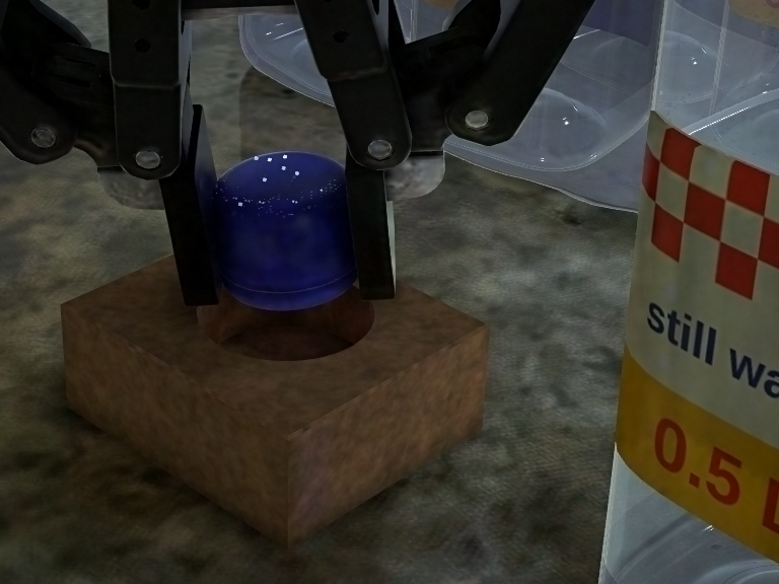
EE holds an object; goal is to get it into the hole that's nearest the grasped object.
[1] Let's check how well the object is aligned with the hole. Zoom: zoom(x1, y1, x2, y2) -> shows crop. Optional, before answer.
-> zoom(90, 110, 410, 430)
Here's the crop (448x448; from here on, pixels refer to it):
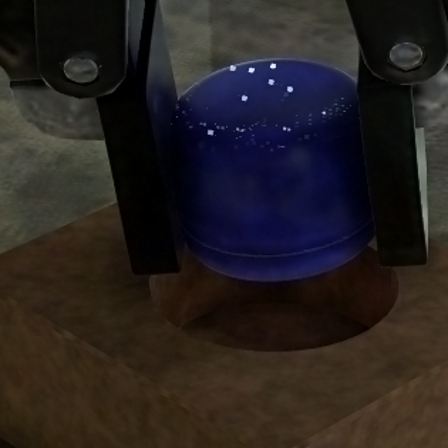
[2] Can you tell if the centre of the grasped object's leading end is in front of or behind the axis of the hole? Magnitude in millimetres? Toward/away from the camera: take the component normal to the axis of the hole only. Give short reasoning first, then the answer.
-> Leading end at (283, 233), hole at (273, 284)
Gap along the axis ≈ 4.8 mm
Pushed straight in, it lands at (282, 261)
Its miss has a component of 23.0 px away from the viewer
Scale that way ≈ 3.47 px/mm
Offset = 23.0 / 3.47 = 6.6 mm
=> behind, 6.6 mm
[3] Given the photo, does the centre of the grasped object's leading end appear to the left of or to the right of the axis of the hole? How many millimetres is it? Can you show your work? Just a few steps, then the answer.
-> Leading end at (283, 233), hole at (273, 284)
Gap along the axis ≈ 4.8 mm
Pushed straight in, it lands at (282, 261)
Its miss has a component of 8.8 px to the right
Scale that way ≈ 6.77 px/mm
Offset = 8.8 / 6.77 = 1.3 mm
=> right, 1.3 mm
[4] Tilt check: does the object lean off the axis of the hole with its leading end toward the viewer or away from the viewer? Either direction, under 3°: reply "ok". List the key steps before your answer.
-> Leading end at (283, 233)
20 mm back along its center line: (270, 114)
If it were straight, that would be at (284, 113)
The difference has a component of 0.6 px toward the viewer
At about 3.18 px/mm, that's 0.6 / 3.18 = 0.2 mm
Its rear end leans asin(0.2 / 20) = 1° that way, so its leading end points away from the viewer
=> ok
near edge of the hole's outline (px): (273, 351)
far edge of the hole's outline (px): (274, 222)
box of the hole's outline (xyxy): [148, 223, 398, 351]
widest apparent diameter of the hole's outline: 250 px
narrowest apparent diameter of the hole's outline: 128 px
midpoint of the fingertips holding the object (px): (283, 227)
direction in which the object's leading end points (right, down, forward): [0.06, 0.85, 0.52]
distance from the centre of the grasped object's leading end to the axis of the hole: 6.8 mm
